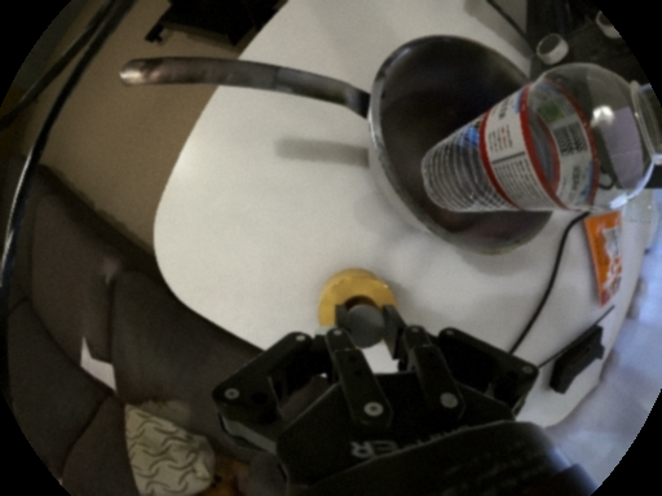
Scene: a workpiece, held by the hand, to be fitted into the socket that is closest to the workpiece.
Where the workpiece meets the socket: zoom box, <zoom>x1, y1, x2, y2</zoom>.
<zoom>290, 250, 420, 380</zoom>
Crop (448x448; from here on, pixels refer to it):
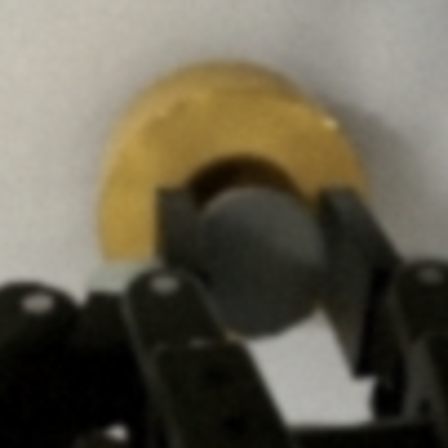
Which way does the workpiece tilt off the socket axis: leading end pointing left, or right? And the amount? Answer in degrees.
7° left
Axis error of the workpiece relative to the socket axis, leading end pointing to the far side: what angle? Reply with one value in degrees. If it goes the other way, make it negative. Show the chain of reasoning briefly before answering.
Leading end at (247, 258)
10 mm back along its center line: (255, 261)
If it were straight, that would be at (254, 279)
The difference has a component of 14.8 px to the near side
At about 4.51 px/mm, that's 14.8 / 4.51 = 3.3 mm
Its tail end leans asin(3.3 / 10) = 19° that way, so its leading end points to the far side
Final answer: +19
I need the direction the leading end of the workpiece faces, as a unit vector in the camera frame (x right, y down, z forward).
[-0.03, 0.24, 0.97]
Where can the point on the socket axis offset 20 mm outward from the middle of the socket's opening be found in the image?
(248, 262)
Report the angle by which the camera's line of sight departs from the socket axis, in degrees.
24
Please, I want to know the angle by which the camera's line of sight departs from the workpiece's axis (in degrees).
9
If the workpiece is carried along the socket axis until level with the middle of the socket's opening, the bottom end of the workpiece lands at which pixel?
(238, 228)
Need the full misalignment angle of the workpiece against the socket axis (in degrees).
20
